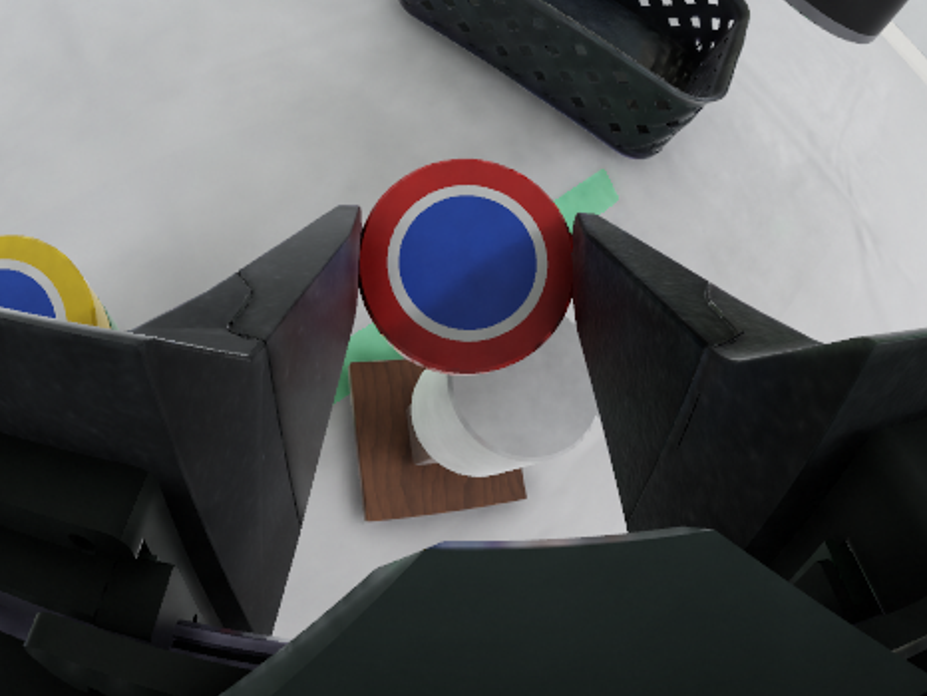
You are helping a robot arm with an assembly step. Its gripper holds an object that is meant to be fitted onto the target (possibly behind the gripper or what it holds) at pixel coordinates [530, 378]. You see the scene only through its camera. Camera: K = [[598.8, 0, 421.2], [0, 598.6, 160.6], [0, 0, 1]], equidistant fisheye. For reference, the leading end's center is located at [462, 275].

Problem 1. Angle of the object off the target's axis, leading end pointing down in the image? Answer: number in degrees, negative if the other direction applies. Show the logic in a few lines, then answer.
Leading end at [462, 275]
10 mm back along its center line: [466, 264]
If it were straight, that would be at [477, 254]
The difference has a component of 10.5 px down in the image
At about 4.88 px/mm, that's 10.5 / 4.88 = 2.2 mm
Its back end leans asin(2.2 / 10) = 13° that way, so its leading end points up in the image
Answer: -13

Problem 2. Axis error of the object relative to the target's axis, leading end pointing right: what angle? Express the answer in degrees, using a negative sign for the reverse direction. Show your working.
Leading end at [462, 275]
10 mm back along its center line: [466, 264]
If it were straight, that would be at [477, 254]
The difference has a component of 10.3 px left
At about 5.19 px/mm, that's 10.3 / 5.19 = 2.0 mm
Its back end leans asin(2.0 / 10) = 12° that way, so its leading end points right
Answer: 12

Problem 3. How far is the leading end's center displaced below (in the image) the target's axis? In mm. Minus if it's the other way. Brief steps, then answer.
Leading end at [462, 275], target at [530, 378]
Gap along the axis ≈ 22.9 mm
Pushed straight on, it lands at [435, 313]
Its miss has a component of 61.4 px up in the image
Scale that way ≈ 4.05 px/mm
Offset = 61.4 / 4.05 = 15.2 mm
Answer: -15.2

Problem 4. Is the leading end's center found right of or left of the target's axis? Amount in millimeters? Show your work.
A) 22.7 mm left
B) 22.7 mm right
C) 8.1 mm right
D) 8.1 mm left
Leading end at [462, 275], target at [530, 378]
Gap along the axis ≈ 22.9 mm
Pushed straight on, it lands at [435, 313]
Its miss has a component of 92.8 px left
Scale that way ≈ 4.08 px/mm
Offset = 92.8 / 4.08 = 22.7 mm
Answer: A
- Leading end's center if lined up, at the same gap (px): [572, 350]
